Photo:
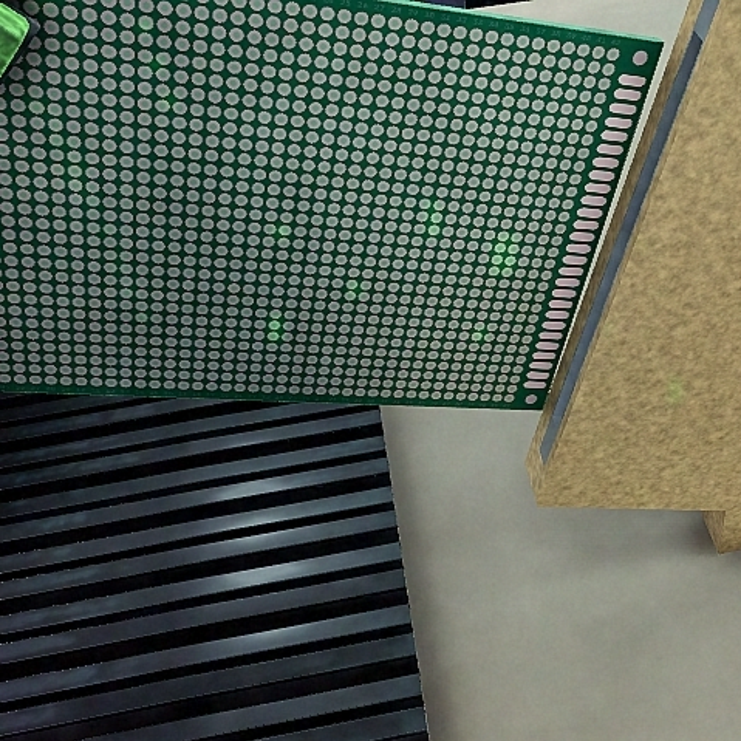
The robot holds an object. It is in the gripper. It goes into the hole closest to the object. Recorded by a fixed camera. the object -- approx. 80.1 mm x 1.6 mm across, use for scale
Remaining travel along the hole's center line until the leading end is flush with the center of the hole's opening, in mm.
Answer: 1.4 mm
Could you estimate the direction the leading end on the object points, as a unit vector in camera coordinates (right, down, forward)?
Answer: [0.96, 0.04, 0.29]
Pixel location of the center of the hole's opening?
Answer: (616, 256)
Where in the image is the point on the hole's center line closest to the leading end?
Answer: (609, 255)
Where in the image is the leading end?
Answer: (595, 247)
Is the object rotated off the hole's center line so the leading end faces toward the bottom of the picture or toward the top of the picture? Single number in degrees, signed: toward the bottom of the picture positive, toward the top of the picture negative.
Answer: -0.8
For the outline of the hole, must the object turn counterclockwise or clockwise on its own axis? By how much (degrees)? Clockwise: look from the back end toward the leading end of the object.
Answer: 0.8° clockwise
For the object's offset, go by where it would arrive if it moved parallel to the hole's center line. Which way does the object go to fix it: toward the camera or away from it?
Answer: Toward the camera, 7.3 mm.
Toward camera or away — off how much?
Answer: 7.3 mm away from the camera.
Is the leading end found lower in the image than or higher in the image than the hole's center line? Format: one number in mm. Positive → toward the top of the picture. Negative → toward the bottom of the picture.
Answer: 1.1
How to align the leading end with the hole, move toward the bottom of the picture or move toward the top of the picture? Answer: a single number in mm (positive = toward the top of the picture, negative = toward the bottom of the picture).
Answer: -1.1
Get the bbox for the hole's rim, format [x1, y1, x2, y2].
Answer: [552, 30, 702, 430]
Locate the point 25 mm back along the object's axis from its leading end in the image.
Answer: (464, 236)
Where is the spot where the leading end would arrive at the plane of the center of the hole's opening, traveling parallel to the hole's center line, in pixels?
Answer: (602, 248)
